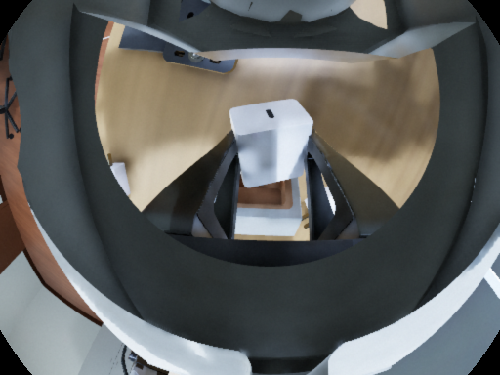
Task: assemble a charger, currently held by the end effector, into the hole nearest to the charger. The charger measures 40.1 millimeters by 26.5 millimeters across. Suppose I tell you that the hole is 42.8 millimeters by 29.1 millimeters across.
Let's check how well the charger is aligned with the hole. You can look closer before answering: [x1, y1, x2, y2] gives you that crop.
[200, 100, 330, 230]
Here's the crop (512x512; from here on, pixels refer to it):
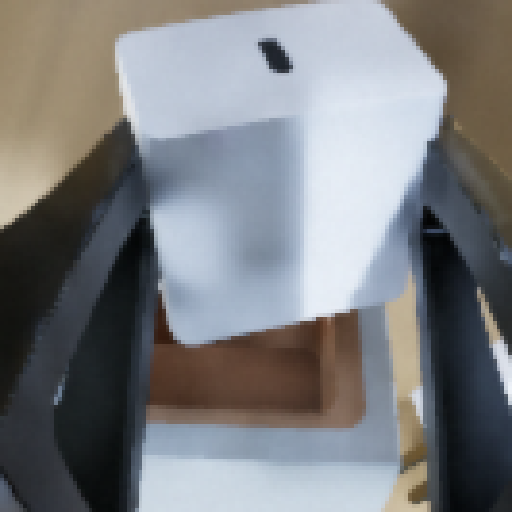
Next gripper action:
Tilt the charger's back end 3 degrees right, pivoting on its leading end. Turn it 16 degrees clockwise, as seen from its back end. Shift the charger 9.7 mm left and 3.1 mm closer to the camera. Then guide it straight in.
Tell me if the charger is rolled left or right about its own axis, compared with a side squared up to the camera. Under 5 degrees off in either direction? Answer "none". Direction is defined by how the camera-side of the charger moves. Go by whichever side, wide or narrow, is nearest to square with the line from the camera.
Right
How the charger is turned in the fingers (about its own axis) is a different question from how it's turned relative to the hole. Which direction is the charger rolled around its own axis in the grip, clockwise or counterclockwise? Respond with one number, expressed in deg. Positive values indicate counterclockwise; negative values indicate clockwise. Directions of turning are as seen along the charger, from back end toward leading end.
17
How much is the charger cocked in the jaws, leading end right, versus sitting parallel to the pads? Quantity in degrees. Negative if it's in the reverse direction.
0
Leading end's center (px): [274, 321]
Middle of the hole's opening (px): [221, 342]
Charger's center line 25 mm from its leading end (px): [275, 228]
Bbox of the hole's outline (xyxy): [98, 280, 338, 412]
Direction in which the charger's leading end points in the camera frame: [0.07, 0.58, 0.81]
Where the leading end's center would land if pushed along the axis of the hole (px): [273, 332]
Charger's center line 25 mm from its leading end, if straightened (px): [283, 229]
